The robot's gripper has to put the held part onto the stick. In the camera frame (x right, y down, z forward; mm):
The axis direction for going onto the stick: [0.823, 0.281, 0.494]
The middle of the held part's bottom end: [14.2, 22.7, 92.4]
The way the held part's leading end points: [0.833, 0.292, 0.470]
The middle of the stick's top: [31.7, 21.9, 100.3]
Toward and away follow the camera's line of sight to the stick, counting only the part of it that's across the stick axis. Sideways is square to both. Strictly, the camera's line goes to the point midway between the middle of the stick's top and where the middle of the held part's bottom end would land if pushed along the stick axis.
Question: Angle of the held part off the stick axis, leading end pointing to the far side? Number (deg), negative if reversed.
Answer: -1
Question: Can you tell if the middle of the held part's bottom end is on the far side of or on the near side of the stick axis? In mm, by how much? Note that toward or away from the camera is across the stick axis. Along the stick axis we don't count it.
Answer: Far side, 2 mm
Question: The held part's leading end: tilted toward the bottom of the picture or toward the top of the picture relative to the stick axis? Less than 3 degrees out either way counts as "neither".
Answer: neither
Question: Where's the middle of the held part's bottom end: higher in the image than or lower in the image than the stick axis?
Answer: Lower
